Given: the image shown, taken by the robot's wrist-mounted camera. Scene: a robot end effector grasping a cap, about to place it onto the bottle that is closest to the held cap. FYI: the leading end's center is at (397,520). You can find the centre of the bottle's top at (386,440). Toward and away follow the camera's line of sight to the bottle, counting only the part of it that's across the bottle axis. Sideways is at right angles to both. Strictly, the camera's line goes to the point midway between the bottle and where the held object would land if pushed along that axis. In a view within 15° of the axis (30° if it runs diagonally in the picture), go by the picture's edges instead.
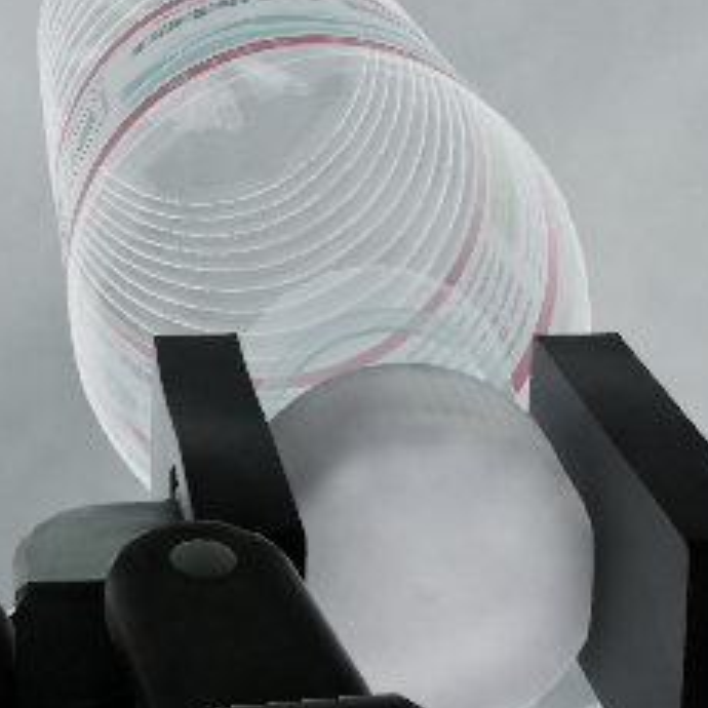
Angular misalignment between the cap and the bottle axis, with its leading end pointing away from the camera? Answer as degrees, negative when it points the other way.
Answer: 1
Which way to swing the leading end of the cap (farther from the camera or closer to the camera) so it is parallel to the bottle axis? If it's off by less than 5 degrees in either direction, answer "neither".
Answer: neither
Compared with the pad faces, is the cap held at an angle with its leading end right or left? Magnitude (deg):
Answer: 0 degrees
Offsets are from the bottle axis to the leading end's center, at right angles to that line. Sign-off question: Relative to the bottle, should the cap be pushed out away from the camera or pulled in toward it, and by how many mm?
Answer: Out away from the camera, 15 mm
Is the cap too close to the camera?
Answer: Yes.
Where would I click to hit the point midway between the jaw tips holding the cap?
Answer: (377,435)
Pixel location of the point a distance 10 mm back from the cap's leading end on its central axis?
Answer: (425,583)
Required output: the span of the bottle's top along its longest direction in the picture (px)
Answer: 276
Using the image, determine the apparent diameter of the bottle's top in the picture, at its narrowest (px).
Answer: 245
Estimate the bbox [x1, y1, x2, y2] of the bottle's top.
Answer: [253, 315, 519, 561]
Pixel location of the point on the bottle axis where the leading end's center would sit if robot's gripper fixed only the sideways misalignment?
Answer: (491,663)
